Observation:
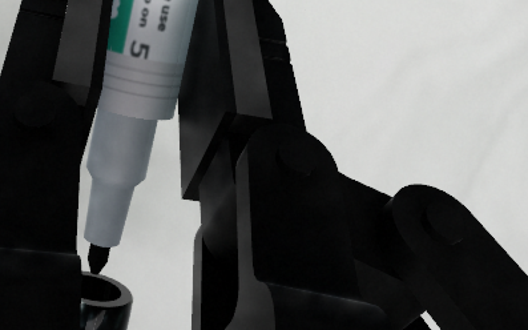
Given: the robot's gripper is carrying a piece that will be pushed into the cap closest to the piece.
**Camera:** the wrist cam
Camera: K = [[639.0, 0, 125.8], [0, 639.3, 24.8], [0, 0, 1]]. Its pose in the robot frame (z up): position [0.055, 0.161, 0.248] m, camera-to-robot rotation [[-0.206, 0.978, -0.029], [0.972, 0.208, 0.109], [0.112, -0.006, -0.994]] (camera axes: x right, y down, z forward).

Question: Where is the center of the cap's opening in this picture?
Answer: [91, 287]

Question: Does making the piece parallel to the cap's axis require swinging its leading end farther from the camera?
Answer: No

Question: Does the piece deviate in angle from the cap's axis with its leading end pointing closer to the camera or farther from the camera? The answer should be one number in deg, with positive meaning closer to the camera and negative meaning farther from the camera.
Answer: -6

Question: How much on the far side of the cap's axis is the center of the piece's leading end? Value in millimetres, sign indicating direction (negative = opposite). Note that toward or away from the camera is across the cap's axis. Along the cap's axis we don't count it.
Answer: -2

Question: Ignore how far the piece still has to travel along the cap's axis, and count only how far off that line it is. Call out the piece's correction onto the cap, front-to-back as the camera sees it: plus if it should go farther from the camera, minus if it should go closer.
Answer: +2 mm

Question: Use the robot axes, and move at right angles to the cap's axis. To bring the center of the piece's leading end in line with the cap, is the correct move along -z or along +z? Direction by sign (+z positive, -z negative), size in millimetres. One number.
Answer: -2

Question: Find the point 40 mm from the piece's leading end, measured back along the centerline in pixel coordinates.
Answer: [138, 61]

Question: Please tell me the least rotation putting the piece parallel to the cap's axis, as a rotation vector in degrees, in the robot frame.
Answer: [0, -5, -1]

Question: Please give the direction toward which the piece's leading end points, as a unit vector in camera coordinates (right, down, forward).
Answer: [-0.20, 0.98, 0.07]

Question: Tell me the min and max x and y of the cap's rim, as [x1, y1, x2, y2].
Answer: [60, 274, 121, 301]

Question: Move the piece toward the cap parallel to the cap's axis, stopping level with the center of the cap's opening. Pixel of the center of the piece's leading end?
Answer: [90, 291]

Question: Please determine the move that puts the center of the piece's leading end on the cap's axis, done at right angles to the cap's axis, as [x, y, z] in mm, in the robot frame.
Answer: [0.0, 0.1, -1.6]

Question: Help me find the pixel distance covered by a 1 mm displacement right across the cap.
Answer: 5.4

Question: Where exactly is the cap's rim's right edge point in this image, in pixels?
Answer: [121, 294]

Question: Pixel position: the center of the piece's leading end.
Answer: [94, 273]

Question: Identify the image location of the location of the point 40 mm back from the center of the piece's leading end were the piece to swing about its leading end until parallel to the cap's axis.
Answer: [139, 60]

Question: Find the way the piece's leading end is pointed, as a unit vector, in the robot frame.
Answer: [1.00, 0.02, -0.10]
